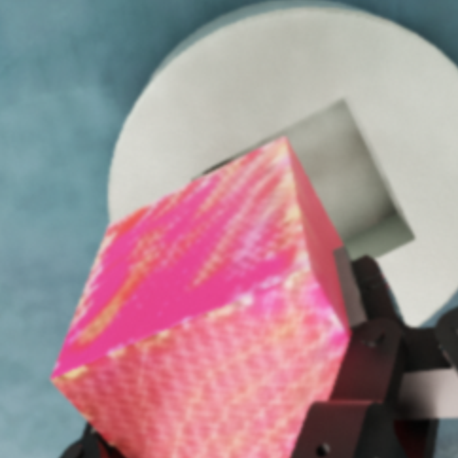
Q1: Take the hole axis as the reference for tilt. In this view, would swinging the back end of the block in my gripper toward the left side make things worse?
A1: Yes

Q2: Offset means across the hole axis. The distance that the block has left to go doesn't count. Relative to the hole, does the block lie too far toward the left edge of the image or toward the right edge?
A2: It lies too far toward the left edge.

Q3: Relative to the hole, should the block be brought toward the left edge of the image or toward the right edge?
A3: It should be brought toward the right edge.

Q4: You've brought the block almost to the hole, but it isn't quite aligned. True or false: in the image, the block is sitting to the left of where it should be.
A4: True

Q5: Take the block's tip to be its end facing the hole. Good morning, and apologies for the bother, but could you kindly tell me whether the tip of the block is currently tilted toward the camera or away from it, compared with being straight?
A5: Toward

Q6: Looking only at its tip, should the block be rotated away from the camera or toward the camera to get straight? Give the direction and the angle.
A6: Away from the camera, 4.4°

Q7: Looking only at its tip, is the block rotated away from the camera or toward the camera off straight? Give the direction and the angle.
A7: Toward the camera, 4.4°
